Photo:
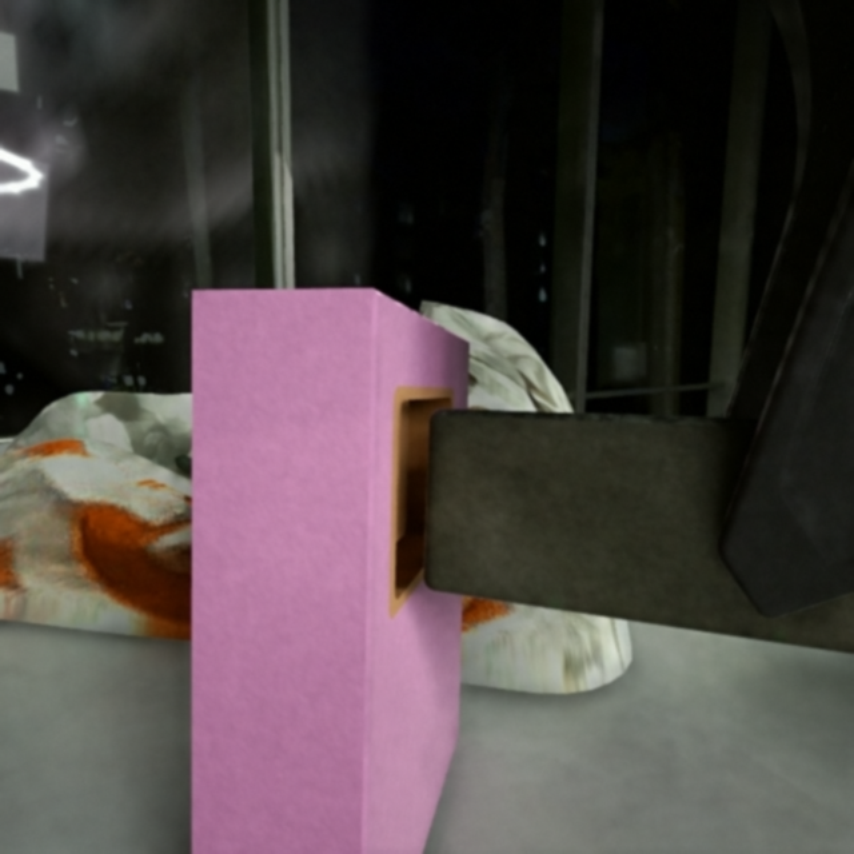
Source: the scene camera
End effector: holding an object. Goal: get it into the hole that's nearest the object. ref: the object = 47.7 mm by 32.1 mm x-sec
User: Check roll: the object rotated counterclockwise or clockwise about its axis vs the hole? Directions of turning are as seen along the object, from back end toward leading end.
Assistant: Clockwise

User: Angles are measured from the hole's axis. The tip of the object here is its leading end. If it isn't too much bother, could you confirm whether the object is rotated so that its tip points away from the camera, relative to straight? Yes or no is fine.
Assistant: Yes

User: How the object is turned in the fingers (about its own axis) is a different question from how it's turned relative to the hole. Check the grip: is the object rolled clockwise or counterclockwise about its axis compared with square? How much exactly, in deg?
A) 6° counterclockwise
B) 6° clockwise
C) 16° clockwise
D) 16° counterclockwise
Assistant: B

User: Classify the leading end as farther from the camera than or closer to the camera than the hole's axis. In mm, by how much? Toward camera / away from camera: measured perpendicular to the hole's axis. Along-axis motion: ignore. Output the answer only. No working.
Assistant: Farther, 0.1 mm

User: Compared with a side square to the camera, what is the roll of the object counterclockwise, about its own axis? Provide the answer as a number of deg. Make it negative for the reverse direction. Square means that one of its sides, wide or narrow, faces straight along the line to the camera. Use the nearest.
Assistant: +7

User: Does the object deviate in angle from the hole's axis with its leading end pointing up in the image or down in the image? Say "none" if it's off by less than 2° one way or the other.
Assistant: none
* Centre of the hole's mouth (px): x=428, y=481
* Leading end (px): x=464, y=487
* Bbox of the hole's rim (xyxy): [394, 397, 451, 603]
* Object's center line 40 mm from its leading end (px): x=670, y=503
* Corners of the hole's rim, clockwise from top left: x=398, y=399, x=451, y=397, x=448, y=536, x=394, y=603
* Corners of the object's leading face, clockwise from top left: x=425, y=408, x=497, y=413, x=492, y=542, x=418, y=591
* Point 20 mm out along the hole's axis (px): x=523, y=487
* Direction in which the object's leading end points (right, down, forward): [-0.93, -0.04, 0.37]
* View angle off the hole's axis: 78°
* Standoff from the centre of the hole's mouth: 7.8 mm
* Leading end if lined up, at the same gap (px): x=464, y=483
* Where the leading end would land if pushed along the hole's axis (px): x=428, y=484
